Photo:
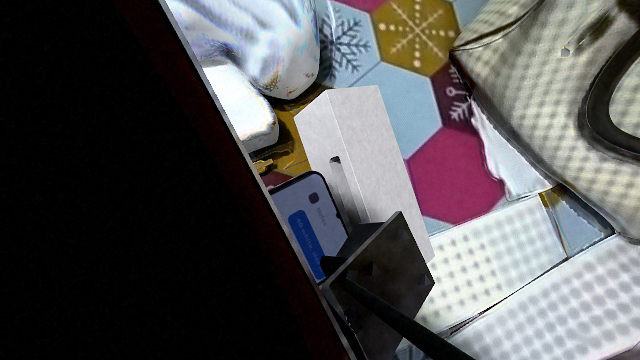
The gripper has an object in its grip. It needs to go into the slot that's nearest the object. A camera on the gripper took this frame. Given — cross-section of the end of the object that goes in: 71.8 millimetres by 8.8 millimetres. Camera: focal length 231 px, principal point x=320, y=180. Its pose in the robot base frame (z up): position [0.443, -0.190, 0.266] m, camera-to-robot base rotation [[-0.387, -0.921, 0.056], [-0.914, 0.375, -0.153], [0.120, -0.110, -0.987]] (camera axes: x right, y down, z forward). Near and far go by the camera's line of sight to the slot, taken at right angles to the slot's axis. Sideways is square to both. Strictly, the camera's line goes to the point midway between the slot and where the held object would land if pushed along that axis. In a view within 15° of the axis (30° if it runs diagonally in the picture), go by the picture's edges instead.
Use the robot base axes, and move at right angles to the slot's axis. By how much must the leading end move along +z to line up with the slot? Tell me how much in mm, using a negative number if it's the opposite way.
6

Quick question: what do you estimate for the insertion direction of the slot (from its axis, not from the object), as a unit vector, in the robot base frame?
[0.00, -0.90, -0.43]

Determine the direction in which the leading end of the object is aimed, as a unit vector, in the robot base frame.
[0.09, -0.98, -0.18]

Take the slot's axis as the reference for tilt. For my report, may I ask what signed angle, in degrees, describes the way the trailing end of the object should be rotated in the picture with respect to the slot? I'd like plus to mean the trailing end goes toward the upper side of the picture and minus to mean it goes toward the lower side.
+3.3°

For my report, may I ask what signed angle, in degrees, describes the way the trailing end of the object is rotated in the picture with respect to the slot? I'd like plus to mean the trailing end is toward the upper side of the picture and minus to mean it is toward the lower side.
-3.3°

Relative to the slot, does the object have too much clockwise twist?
Yes.

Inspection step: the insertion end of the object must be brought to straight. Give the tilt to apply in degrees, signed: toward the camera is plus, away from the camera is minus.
-15.4°

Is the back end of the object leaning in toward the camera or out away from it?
away

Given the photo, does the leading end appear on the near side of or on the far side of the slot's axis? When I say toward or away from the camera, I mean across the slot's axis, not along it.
far side

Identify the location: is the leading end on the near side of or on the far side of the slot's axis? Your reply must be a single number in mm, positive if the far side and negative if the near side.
6

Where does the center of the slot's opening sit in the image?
x=350, y=209

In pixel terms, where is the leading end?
x=338, y=213

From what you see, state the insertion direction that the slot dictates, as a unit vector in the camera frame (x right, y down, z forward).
[0.77, -0.29, 0.56]

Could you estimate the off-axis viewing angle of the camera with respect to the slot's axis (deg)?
51.7°

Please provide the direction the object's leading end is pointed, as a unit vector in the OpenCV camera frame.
[0.84, -0.43, 0.34]

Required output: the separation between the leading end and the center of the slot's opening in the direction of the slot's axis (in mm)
6 mm

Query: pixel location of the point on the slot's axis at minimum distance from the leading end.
x=344, y=212

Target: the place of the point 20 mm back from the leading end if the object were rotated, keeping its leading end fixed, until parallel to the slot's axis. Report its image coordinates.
x=316, y=224

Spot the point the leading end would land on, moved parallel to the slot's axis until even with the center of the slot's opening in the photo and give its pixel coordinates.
x=345, y=209

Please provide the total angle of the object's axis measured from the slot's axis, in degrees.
15.8°
